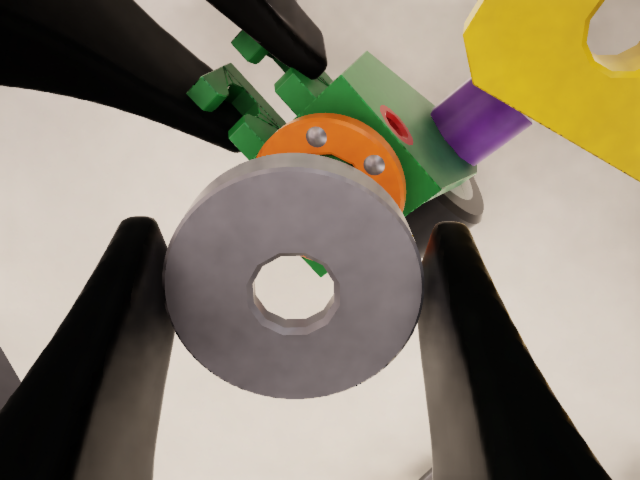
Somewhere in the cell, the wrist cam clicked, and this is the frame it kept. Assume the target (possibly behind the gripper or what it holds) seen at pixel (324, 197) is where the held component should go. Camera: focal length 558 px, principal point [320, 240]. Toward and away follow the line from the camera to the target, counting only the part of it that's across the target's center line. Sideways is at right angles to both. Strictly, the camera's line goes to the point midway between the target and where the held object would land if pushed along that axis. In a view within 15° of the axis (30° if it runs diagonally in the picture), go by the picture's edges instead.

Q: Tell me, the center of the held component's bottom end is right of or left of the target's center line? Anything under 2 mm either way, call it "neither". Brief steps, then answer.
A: Leading end at [295, 269], target at [324, 197]
Gap along the axis ≈ 35.6 mm
Pushed straight on, it lands at [335, 199]
Its miss has a component of 10.7 px right
Scale that way ≈ 3.98 px/mm
Offset = 10.7 / 3.98 = 2.7 mm
Answer: Right
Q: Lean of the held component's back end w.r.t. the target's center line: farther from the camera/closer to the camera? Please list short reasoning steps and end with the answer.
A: Leading end at [295, 269]
10 mm back along its center line: [293, 294]
If it were straight, that would be at [280, 296]
The difference has a component of 8.1 px closer to the camera
At about 4.45 px/mm, that's 8.1 / 4.45 = 1.8 mm
Its back end leans asin(1.8 / 10) = 10° that way, so its leading end points farther from the camera
Answer: Closer
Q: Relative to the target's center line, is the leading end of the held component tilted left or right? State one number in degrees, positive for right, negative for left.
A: -10
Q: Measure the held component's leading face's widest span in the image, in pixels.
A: 240 px
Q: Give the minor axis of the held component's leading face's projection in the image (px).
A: 215 px
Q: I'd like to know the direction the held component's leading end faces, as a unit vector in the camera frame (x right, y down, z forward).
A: [0.00, -0.39, 0.92]
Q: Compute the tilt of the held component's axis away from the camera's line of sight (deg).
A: 26 degrees
